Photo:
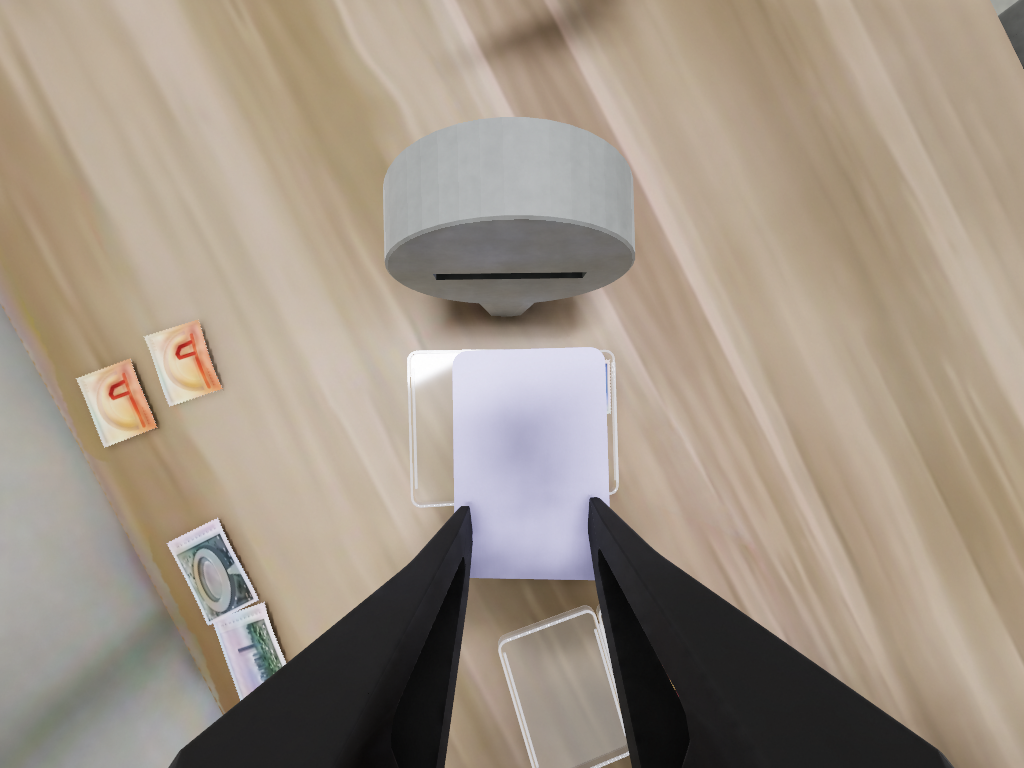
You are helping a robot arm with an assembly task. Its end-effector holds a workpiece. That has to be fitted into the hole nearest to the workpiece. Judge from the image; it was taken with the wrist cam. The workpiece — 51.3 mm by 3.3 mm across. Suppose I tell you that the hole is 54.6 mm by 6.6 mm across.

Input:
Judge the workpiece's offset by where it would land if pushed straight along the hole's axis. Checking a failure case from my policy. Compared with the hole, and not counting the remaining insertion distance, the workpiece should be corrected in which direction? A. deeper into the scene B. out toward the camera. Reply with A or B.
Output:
A
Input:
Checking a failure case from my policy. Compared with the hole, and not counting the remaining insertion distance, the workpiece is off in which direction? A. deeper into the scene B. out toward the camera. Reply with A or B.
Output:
B
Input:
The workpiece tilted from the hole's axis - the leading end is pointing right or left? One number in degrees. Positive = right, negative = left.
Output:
0
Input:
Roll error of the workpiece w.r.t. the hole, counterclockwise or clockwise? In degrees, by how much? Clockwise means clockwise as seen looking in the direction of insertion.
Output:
counterclockwise, 6°
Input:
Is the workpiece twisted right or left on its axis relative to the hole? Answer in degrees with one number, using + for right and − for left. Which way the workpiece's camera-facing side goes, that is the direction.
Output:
-6
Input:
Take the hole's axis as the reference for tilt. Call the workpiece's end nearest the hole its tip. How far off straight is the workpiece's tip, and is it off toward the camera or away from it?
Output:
2°, away from the camera
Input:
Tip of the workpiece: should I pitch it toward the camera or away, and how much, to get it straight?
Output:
Toward, 2°
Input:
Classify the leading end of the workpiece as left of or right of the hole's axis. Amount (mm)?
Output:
right, 5.3 mm
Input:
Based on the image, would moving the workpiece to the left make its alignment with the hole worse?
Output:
No
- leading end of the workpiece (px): (527, 349)
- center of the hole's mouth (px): (510, 276)
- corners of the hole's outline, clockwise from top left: (432, 274), (587, 272), (582, 278), (436, 279)
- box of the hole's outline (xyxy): [432, 272, 587, 279]
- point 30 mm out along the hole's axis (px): (512, 358)
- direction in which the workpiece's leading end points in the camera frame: [-0.02, -1.00, 0.04]
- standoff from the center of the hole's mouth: 27.6 mm
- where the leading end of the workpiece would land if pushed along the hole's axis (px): (525, 268)
